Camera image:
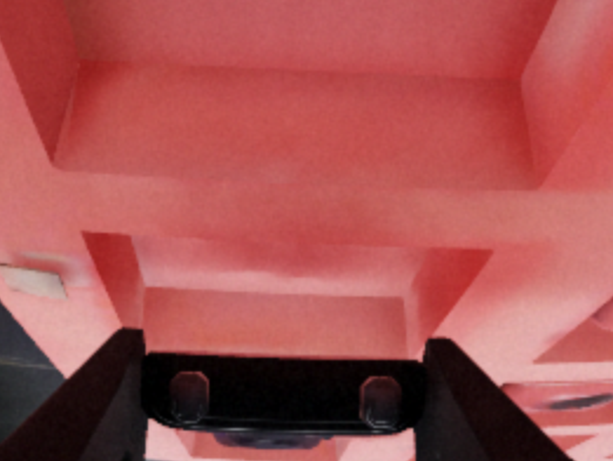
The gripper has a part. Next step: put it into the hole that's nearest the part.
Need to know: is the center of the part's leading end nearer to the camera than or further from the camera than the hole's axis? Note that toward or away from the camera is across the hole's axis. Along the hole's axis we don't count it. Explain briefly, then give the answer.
Leading end at (281, 355), hole at (278, 313)
Gap along the axis ≈ 7.8 mm
Pushed straight in, it lands at (283, 300)
Its miss has a component of 12.7 px nearer to the camera
Scale that way ≈ 2.0 px/mm
Offset = 12.7 / 2.0 = 6.4 mm
Answer: Nearer
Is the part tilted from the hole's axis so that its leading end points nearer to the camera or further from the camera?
Nearer
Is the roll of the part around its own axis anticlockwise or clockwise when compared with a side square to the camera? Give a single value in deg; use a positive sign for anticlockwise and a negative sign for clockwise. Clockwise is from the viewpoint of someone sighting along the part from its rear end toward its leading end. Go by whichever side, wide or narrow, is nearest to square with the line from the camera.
-1
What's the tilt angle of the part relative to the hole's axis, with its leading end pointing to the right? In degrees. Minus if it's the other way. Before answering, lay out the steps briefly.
Leading end at (281, 355)
10 mm back along its center line: (279, 429)
If it were straight, that would be at (278, 428)
The difference has a component of 0.5 px to the right
At about 7.62 px/mm, that's 0.5 / 7.62 = 0.1 mm
Its rear end leans asin(0.1 / 10) = 1° that way, so its leading end points to the left
Answer: -1
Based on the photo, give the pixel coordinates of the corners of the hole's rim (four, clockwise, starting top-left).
(77, 225), (499, 245), (408, 365), (133, 352)
